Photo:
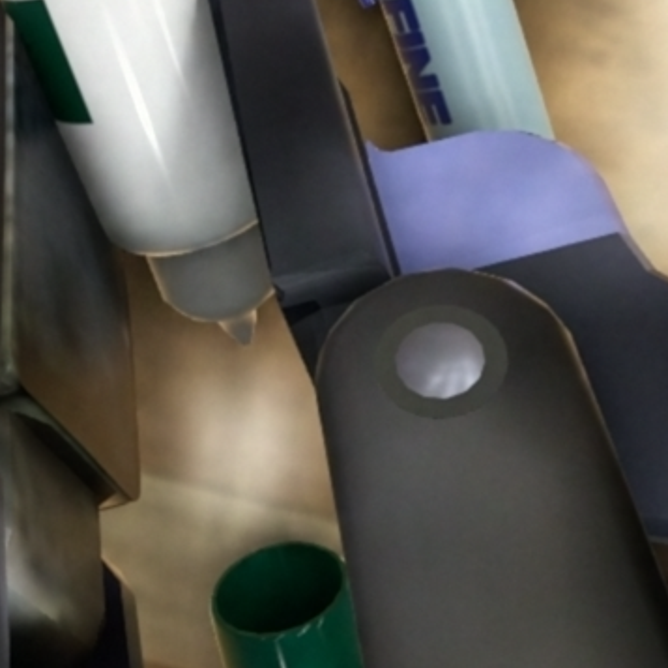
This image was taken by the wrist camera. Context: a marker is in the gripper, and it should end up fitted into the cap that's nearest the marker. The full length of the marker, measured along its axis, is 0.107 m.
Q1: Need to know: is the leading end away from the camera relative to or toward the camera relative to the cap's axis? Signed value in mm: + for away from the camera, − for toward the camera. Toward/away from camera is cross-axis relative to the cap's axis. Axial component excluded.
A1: -1.8
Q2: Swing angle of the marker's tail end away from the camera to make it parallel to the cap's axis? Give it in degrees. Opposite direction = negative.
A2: 12
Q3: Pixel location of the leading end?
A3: (246, 341)
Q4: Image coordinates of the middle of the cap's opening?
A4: (278, 586)
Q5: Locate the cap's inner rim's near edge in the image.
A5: (290, 630)
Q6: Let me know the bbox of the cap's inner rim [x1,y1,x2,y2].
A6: [216, 544, 343, 634]
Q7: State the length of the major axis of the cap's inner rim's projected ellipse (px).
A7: 131 px
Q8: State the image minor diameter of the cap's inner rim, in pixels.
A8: 84 px
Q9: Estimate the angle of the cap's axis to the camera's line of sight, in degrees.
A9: 53°
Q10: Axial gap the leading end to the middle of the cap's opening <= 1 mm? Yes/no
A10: no
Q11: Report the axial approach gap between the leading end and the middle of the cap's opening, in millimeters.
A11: 29.0 mm
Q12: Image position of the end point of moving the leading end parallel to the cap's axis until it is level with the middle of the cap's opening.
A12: (320, 585)
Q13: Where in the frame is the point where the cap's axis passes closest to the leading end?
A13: (202, 348)
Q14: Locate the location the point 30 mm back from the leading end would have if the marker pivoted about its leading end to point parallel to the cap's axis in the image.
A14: (153, 37)
